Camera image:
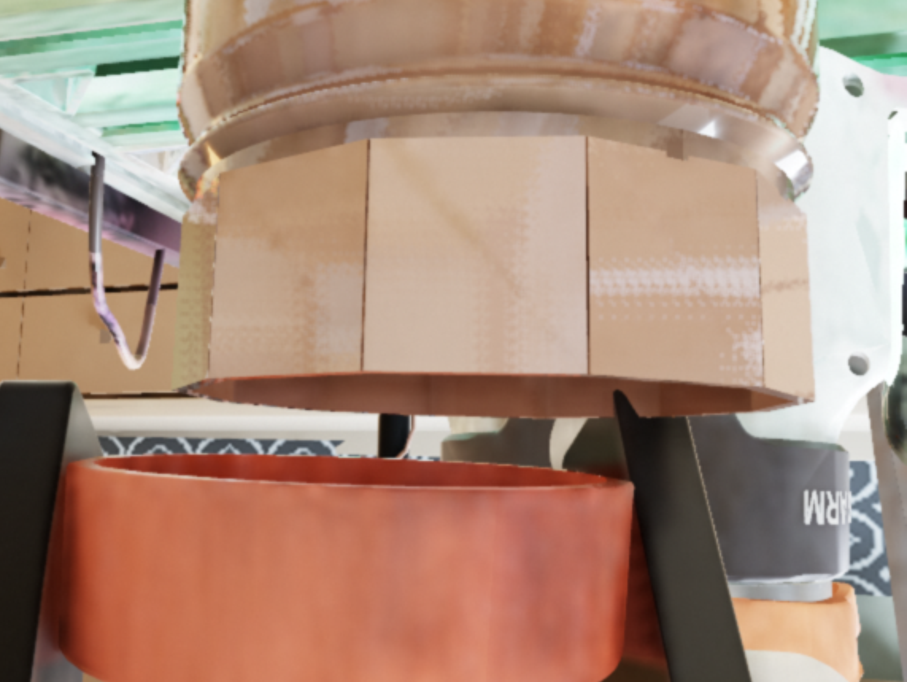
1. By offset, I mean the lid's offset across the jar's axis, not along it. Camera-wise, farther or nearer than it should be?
Farther
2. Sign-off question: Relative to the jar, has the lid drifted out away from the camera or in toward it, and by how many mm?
Out away from the camera, 21.0 mm
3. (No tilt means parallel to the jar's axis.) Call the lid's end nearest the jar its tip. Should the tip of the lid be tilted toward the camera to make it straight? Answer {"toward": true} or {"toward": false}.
{"toward": false}
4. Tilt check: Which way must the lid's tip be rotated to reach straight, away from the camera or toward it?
The tip must be rotated 3° away from the camera.
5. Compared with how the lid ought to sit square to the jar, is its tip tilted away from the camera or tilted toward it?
Toward it
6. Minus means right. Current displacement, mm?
11.8 mm
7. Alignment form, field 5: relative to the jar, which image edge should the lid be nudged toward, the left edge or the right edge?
Right edge
